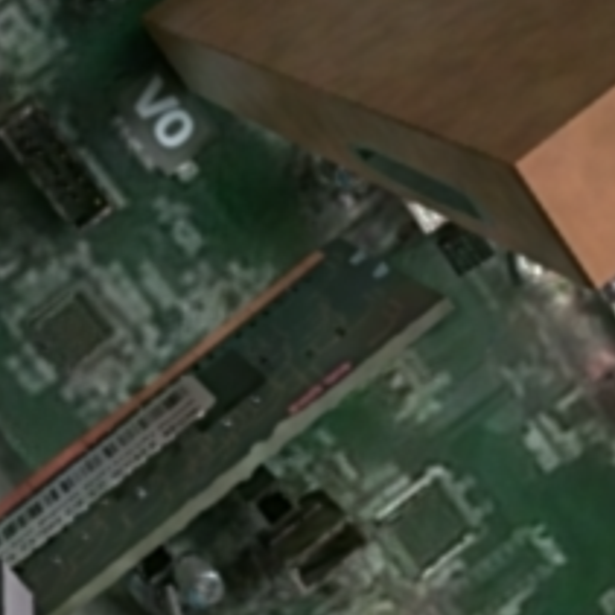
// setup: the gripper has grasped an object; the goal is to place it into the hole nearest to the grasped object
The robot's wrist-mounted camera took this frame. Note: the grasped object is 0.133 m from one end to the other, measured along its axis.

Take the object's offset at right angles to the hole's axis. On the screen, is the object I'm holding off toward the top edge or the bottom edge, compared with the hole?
bottom

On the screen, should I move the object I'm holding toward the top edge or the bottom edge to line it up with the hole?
top
